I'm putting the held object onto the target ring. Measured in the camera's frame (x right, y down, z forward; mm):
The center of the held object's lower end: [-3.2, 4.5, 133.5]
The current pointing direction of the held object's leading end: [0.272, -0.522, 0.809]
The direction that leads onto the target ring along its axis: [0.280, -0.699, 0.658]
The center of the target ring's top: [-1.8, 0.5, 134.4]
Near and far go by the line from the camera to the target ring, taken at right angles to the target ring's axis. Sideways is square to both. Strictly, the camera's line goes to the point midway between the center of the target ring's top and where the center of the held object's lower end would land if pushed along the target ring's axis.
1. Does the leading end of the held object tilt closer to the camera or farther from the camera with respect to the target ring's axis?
Farther
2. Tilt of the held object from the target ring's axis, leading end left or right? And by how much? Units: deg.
4 degrees right
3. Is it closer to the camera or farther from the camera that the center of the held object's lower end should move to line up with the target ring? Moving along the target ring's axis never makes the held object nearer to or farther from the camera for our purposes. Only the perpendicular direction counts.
Closer
